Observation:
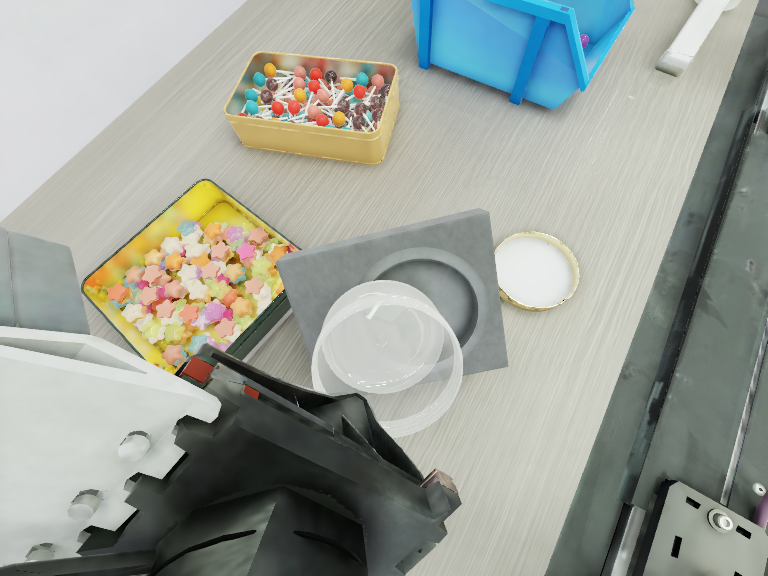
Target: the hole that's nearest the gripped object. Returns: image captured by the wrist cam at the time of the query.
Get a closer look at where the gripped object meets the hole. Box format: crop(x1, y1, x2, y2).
crop(210, 160, 520, 470)
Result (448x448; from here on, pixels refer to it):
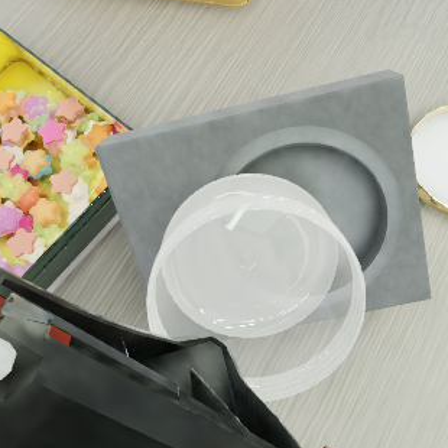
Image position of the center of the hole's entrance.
(303, 224)
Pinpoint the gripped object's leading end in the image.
(249, 253)
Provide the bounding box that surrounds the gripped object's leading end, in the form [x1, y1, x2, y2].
[169, 176, 328, 323]
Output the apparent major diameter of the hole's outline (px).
170 px
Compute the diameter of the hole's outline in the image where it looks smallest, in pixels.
153 px
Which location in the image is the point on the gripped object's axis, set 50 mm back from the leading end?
(257, 308)
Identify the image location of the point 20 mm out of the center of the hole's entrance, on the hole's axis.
(307, 243)
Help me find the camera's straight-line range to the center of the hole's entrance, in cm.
23.2 cm
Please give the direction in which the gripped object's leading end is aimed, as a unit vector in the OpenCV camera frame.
[-0.07, -0.27, 0.96]
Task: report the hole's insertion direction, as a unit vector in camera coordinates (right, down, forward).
[-0.01, -0.34, 0.94]
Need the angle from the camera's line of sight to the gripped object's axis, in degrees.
24°
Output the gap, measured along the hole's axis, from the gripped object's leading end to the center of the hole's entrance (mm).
9.7 mm
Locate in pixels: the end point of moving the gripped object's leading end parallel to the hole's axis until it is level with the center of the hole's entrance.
(249, 244)
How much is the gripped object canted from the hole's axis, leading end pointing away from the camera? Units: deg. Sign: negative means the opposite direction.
4
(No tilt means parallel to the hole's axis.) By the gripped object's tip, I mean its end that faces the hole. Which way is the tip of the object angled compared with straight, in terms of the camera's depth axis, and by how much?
Away from the camera, 4°
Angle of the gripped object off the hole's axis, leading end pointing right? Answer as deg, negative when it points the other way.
-4
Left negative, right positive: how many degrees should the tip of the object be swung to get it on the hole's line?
4°
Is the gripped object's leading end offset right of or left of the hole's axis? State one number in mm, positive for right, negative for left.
-27.4
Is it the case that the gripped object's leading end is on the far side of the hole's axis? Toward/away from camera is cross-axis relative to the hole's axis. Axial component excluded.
Yes
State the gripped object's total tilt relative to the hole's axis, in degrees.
5°
